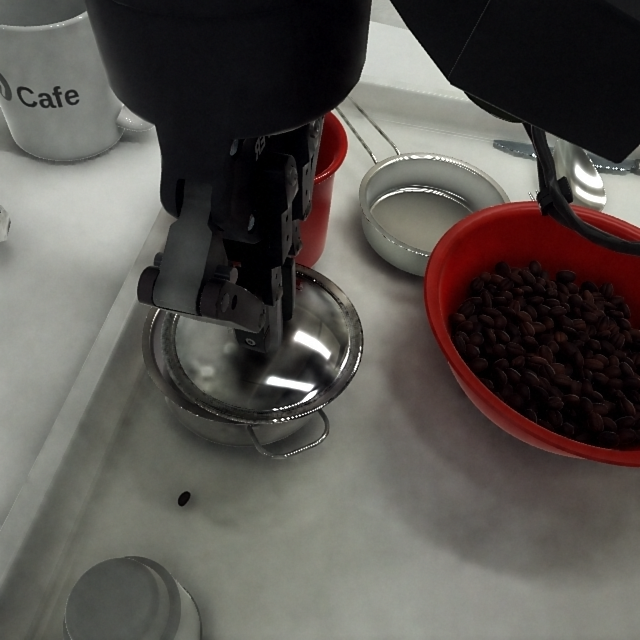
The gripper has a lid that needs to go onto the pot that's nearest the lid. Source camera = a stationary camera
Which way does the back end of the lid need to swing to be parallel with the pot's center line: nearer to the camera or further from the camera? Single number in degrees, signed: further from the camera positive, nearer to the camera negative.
0

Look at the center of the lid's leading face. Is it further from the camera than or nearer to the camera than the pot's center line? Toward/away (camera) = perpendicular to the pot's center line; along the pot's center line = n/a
nearer
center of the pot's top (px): (245, 333)
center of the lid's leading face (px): (263, 334)
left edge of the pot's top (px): (141, 333)
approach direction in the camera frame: [-0.09, 0.60, 0.80]
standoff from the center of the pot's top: 0.4 cm
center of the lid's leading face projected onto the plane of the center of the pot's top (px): (263, 340)
